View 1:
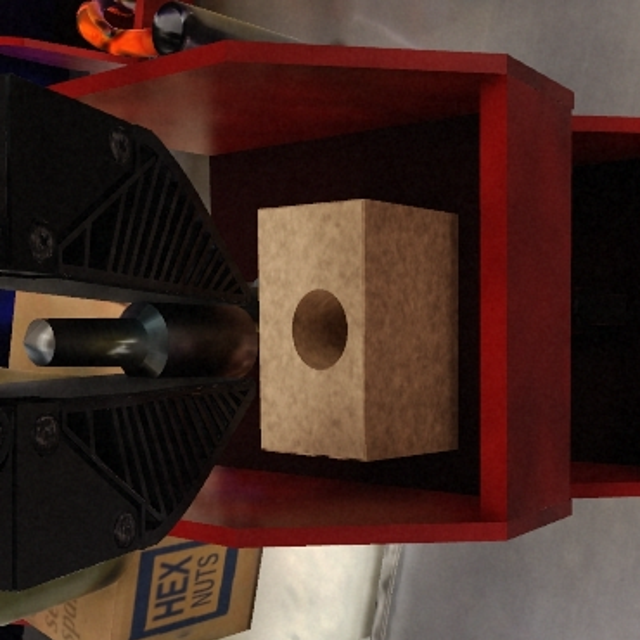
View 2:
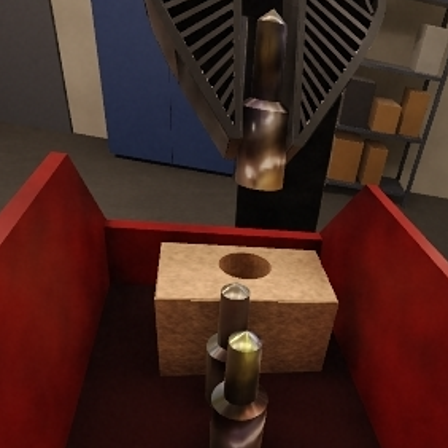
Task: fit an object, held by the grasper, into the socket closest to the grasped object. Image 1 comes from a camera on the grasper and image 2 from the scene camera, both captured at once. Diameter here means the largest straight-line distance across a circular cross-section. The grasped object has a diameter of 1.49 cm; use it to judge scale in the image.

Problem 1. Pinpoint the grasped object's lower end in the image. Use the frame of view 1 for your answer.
[231, 342]

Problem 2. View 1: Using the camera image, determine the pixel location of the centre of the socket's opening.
[319, 329]

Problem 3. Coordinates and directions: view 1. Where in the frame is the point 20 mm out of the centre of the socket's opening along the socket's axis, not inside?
[247, 328]

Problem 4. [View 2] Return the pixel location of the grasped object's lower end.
[259, 183]

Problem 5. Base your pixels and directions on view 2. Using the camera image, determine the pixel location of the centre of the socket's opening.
[245, 265]

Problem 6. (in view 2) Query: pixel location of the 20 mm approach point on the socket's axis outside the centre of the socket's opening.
[250, 211]

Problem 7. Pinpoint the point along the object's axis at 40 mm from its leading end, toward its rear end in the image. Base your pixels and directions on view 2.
[271, 30]

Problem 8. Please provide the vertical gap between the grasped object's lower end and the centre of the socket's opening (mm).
27 mm

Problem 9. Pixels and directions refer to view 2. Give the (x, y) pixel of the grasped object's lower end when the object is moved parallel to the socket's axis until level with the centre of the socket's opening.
[252, 259]

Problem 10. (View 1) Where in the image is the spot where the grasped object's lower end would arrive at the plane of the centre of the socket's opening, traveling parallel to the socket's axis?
[332, 342]

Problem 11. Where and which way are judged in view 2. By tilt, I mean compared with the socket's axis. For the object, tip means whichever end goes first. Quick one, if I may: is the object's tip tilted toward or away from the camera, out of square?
Toward

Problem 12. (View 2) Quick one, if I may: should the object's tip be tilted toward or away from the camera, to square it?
Away

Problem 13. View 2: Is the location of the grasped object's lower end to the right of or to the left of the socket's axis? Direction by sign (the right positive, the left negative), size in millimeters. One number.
2

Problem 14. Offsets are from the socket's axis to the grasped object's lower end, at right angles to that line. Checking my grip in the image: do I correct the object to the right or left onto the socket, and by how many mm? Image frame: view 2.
Left, 2 mm

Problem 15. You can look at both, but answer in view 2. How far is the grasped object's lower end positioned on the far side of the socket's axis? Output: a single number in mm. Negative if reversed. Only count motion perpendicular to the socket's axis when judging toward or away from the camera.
5
